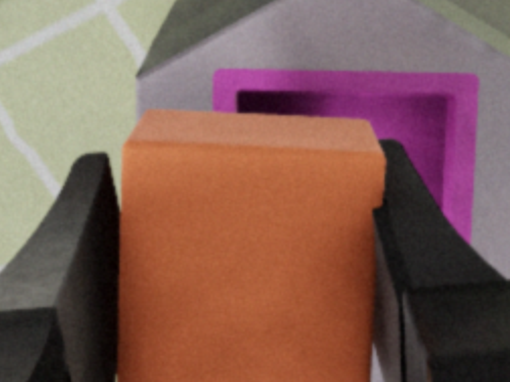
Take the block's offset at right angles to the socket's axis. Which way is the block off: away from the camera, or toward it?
toward
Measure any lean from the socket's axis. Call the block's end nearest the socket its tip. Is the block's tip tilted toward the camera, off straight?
No.
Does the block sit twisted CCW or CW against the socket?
It sits twisted 2° CW.
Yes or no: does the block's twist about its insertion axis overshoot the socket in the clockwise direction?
Yes
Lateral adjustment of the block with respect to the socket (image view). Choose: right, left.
Right
